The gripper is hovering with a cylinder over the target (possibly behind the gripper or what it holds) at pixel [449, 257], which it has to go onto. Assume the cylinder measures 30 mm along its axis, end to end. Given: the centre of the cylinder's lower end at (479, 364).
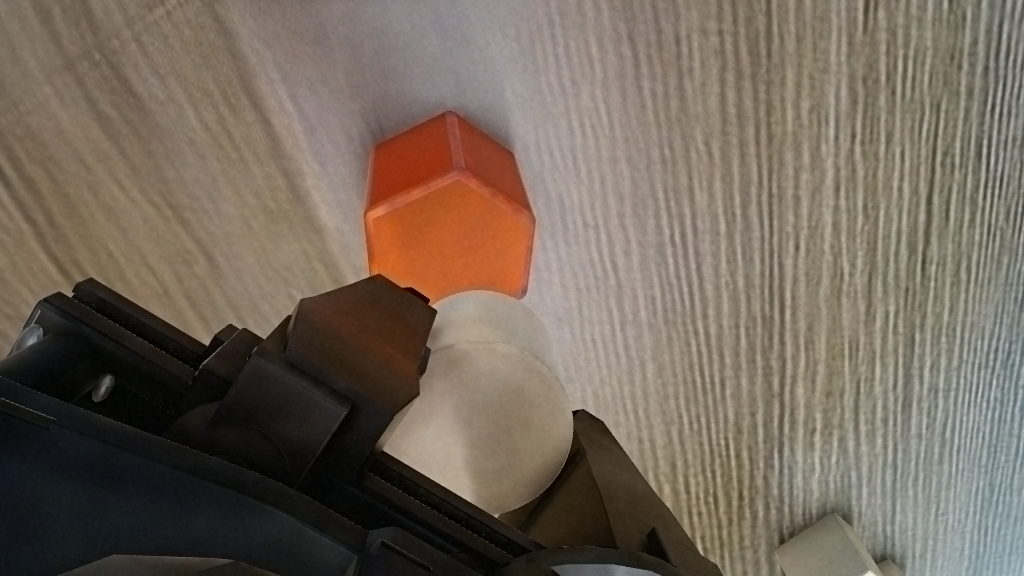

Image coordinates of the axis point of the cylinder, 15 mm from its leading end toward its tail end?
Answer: (479, 394)
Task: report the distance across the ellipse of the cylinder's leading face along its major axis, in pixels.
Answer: 154 px
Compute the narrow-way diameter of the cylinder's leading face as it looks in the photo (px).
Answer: 144 px
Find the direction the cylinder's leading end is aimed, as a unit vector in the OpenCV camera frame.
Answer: [-0.05, -0.24, 0.97]
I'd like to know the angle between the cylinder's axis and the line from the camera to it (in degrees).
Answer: 20°
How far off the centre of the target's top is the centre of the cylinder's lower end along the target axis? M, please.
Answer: 0.0363 m
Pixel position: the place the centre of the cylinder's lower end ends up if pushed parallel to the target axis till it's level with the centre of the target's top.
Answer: (466, 267)
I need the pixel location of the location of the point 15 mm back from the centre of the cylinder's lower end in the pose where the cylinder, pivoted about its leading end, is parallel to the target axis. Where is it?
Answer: (486, 417)
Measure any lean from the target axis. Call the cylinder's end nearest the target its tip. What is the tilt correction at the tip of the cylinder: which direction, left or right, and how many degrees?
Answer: Left, 3°
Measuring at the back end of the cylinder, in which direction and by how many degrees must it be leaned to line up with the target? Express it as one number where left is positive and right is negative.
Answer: -3°
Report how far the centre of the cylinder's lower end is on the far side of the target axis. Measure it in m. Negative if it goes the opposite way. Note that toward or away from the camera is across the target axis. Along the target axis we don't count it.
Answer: 0.0031
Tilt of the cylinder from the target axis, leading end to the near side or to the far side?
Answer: Far side
